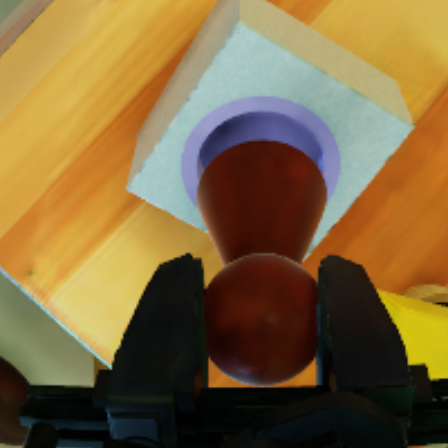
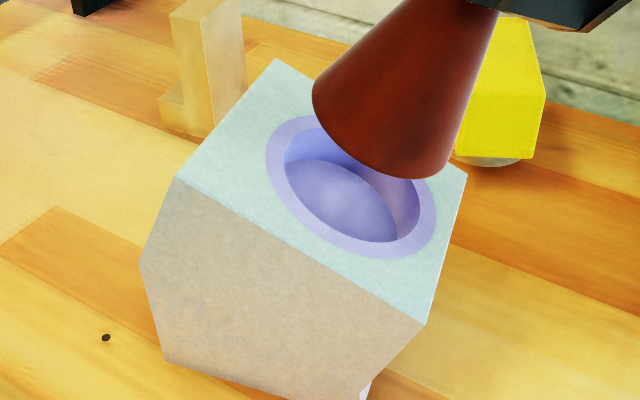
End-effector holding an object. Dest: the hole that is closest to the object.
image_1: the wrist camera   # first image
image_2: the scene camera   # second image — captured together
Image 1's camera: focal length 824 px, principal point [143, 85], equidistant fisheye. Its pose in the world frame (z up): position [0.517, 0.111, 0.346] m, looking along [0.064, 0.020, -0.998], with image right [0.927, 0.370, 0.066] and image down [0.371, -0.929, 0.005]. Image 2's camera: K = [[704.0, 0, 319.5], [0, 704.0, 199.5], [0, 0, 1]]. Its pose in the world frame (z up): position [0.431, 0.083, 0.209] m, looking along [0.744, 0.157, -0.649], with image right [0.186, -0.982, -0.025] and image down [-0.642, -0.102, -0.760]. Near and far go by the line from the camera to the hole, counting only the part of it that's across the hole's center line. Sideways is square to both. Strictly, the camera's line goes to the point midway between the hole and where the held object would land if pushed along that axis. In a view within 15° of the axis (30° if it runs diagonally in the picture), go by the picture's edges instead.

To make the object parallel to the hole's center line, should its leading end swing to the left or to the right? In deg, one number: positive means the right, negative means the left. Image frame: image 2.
1

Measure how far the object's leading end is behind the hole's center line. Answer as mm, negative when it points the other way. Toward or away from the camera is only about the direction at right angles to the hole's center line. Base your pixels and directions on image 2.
-2.2

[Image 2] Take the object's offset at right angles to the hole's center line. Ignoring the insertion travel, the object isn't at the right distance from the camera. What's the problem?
It's too close to the camera.

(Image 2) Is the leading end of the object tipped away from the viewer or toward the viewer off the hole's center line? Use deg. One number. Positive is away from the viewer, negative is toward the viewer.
1
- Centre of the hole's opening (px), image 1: [260, 168]
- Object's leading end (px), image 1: [261, 195]
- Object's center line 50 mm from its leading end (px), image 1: [262, 303]
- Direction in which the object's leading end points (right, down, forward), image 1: [0.12, -0.41, 0.90]
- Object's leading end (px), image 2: [380, 122]
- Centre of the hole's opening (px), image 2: [353, 181]
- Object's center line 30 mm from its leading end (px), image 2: [443, 28]
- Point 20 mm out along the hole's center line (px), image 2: [388, 130]
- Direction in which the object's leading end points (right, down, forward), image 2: [-0.41, 0.63, 0.66]
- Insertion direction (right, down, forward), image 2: [-0.41, 0.64, 0.65]
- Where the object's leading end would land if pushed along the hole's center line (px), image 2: [342, 180]
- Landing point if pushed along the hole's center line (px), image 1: [260, 159]

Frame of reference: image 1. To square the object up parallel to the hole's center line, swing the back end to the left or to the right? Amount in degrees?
Right, 1 deg

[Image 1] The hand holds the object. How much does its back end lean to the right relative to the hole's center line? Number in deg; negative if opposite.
-1
